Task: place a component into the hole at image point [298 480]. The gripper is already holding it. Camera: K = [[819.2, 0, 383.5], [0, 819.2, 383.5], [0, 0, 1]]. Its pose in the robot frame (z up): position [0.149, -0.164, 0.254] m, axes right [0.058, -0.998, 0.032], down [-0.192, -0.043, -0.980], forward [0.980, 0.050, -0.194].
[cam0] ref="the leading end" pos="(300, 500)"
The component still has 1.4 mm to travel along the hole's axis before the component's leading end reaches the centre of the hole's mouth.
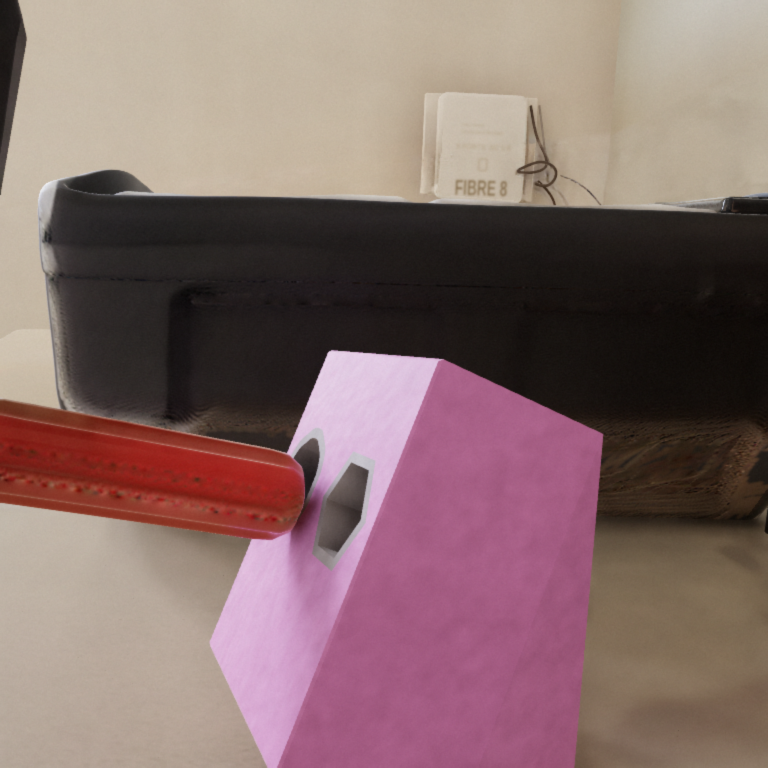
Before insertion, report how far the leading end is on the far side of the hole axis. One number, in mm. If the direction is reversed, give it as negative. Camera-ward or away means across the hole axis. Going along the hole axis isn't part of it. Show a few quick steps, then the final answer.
Leading end at (300, 500), hole at (298, 480)
Gap along the axis ≈ 1.4 mm
Pushed straight in, it lands at (306, 502)
Its miss has a component of 15.8 px nearer to the camera
Scale that way ≈ 1.55 px/mm
Offset = 15.8 / 1.55 = 10.2 mm
Answer: -10.2
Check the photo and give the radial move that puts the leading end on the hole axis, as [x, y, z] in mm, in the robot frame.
[10.2, 3.4, 1.2]
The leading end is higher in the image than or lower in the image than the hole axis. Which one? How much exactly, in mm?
lower, 3.7 mm
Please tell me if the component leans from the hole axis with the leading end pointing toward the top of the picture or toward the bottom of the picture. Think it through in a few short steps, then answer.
Leading end at (300, 500)
30 mm back along its center line: (149, 475)
If it were straight, that would be at (157, 448)
The difference has a component of 28.8 px toward the bottom of the picture
At about 5.45 px/mm, that's 28.8 / 5.45 = 5.3 mm
Its rear end leans asin(5.3 / 30) = 10° that way, so its leading end points toward the top of the picture
Answer: up
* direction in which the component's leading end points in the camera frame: [0.90, 0.21, 0.39]
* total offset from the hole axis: 10.8 mm
